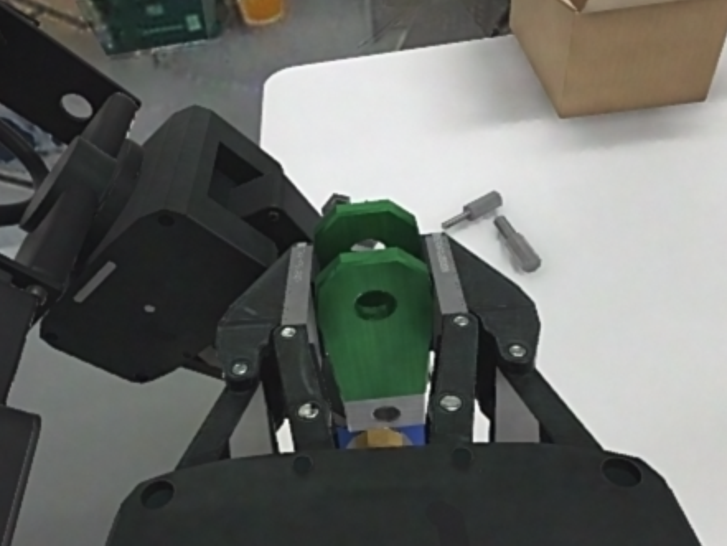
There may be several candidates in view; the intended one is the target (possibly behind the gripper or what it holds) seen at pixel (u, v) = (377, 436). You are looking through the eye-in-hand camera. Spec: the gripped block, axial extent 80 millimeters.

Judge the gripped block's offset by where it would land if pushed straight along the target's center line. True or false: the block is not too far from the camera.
True
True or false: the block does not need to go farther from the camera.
False
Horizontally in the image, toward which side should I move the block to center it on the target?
The left.
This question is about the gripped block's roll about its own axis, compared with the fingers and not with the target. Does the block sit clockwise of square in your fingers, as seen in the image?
No
